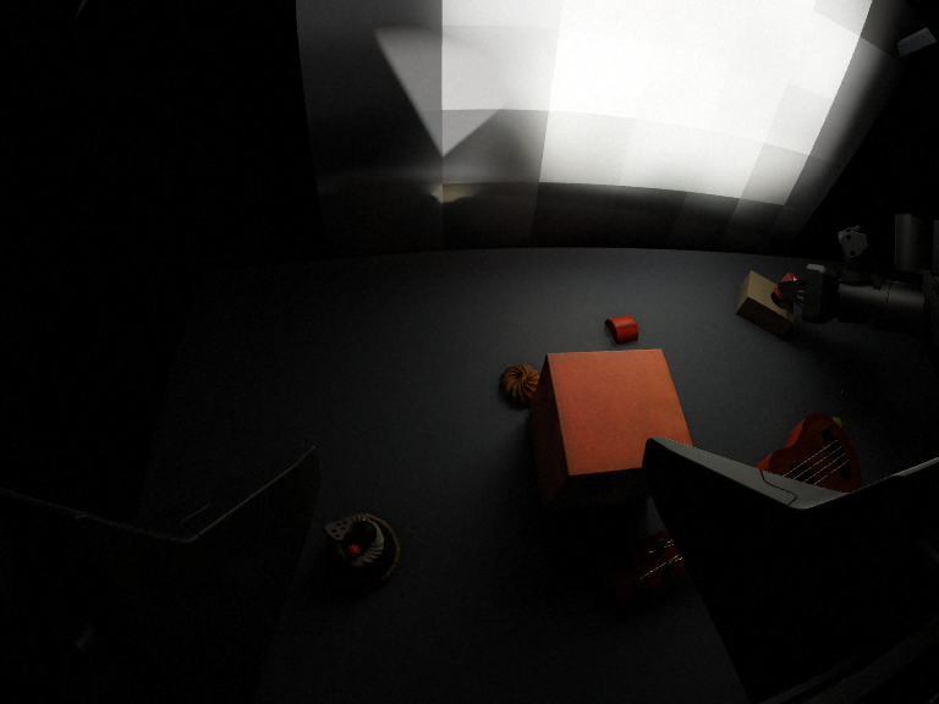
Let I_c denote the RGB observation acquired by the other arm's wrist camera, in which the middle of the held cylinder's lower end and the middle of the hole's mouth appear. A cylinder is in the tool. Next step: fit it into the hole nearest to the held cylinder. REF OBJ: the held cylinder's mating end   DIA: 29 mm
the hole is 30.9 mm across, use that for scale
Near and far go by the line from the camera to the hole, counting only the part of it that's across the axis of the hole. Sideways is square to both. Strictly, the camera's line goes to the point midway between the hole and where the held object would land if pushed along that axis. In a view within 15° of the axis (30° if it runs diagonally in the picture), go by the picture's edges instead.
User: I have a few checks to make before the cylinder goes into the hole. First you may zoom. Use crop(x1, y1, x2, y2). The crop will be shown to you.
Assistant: crop(710, 210, 840, 340)
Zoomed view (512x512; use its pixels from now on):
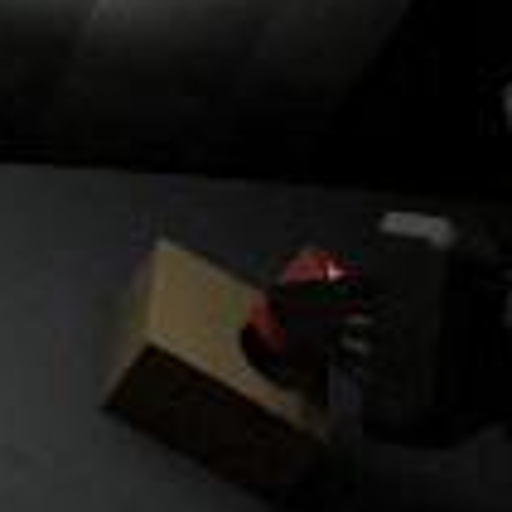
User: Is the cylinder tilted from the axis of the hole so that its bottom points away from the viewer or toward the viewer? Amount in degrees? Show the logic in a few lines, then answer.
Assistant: If it were straight, the cylinder would be seen about 58° from end-on
It's seen about 72° from end-on
Its tail end leans 72 - 58 = 14° away from the viewer, so its bottom points toward the viewer
Answer: 14 degrees toward
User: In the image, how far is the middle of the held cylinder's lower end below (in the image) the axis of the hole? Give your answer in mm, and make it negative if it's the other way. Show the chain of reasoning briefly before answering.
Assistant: Bottom at (278,340), hole at (274,356)
Gap along the axis ≈ 5.3 mm
Pushed straight in, it lands at (271,351)
Its miss has a component of 6.1 px toward the top of the picture
Scale that way ≈ 2.89 px/mm
Offset = 6.1 / 2.89 = 2.1 mm
Answer: -2.1
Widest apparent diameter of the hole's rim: 89 px
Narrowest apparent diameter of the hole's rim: 47 px
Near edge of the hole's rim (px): (260,376)
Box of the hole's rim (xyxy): [238, 322, 310, 392]
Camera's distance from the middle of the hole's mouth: 63.1 cm
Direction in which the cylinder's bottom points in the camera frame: [-0.28, 0.60, 0.75]
